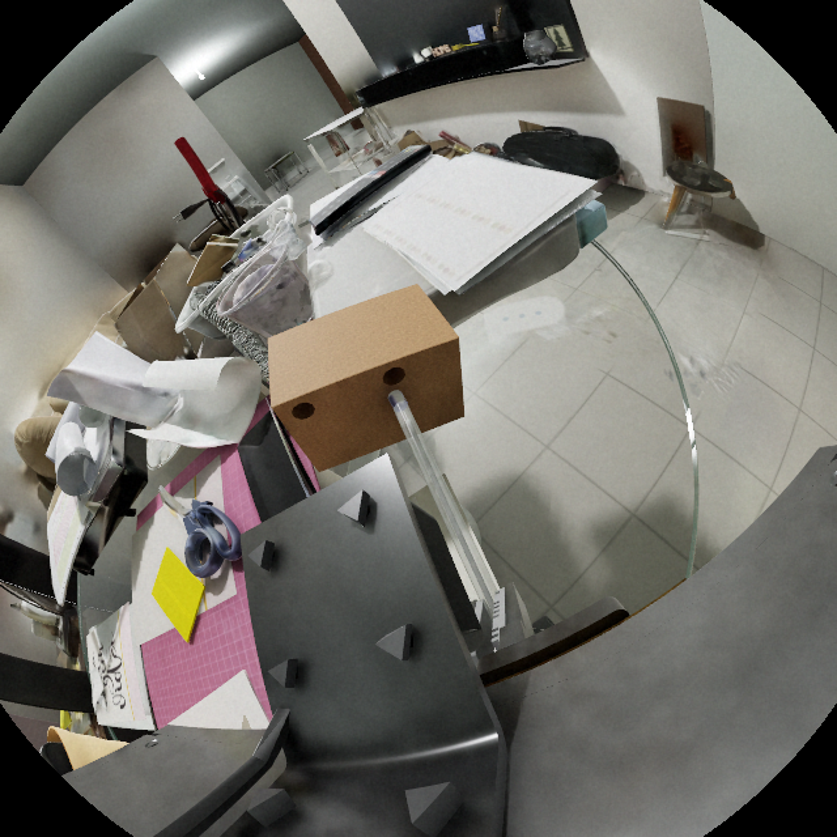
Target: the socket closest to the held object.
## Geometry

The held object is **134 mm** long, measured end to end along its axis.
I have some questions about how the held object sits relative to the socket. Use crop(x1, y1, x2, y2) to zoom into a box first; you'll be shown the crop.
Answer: crop(360, 320, 500, 460)
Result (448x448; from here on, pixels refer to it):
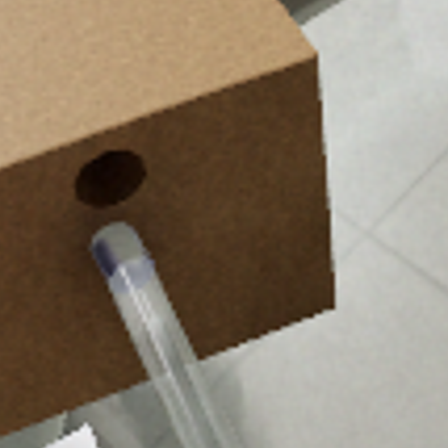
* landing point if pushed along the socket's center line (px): (105, 225)
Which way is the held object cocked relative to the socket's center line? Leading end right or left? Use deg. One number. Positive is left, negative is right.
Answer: 1
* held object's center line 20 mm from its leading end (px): (152, 326)
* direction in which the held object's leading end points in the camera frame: [-0.35, -0.71, 0.61]
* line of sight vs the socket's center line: 44 degrees
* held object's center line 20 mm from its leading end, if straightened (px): (150, 327)
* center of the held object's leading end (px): (111, 239)
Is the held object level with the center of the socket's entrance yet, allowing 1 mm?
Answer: no
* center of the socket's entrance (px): (110, 178)
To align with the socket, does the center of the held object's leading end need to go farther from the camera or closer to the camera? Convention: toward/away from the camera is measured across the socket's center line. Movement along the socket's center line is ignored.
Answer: closer
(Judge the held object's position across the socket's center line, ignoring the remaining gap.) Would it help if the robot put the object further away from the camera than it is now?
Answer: No
